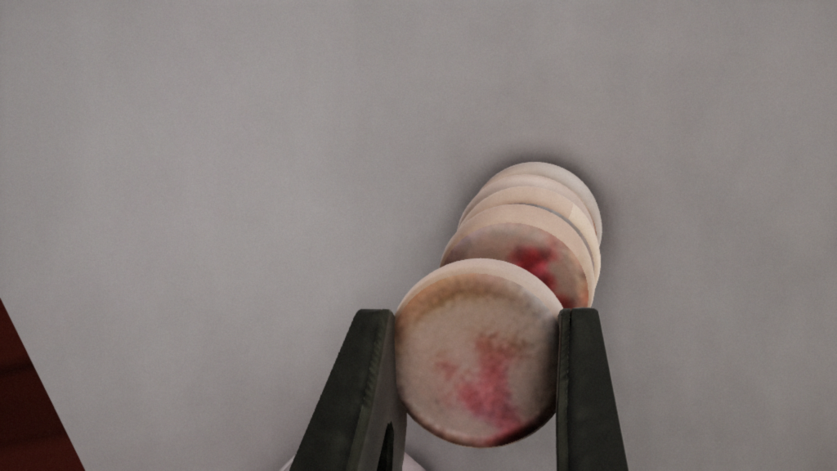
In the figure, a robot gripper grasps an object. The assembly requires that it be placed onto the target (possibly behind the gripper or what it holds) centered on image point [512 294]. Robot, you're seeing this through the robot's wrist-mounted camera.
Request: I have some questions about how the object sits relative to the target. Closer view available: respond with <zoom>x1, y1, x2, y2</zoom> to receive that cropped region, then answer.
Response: <zoom>290, 81, 680, 471</zoom>
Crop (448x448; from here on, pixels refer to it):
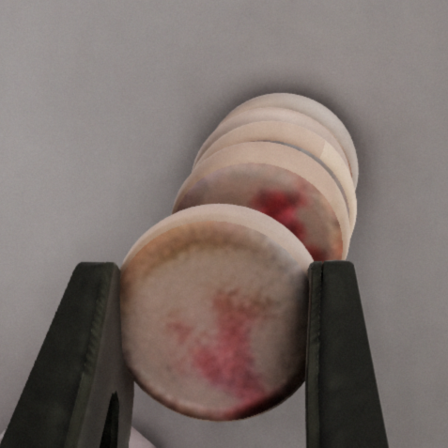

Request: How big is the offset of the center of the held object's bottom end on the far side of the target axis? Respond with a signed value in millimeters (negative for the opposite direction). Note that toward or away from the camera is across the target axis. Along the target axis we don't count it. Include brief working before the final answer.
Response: Leading end at [222, 300], target at [254, 245]
Gap along the axis ≈ 19.8 mm
Pushed straight on, it lands at [241, 238]
Its miss has a component of 2.5 px closer to the camera
Scale that way ≈ 6.24 px/mm
Offset = 2.5 / 6.24 = 0.4 mm
Answer: -0.4

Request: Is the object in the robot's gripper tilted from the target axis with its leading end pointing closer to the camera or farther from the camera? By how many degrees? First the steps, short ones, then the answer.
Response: Leading end at [222, 300]
10 mm back along its center line: [213, 323]
If it were straight, that would be at [210, 338]
The difference has a component of 13.7 px closer to the camera
At about 7.26 px/mm, that's 13.7 / 7.26 = 1.9 mm
Its tail end leans asin(1.9 / 10) = 11° that way, so its leading end points farther from the camera
Answer: 11 degrees farther
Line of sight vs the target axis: 25 degrees
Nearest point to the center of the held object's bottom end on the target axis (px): [237, 308]
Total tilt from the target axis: 11 degrees
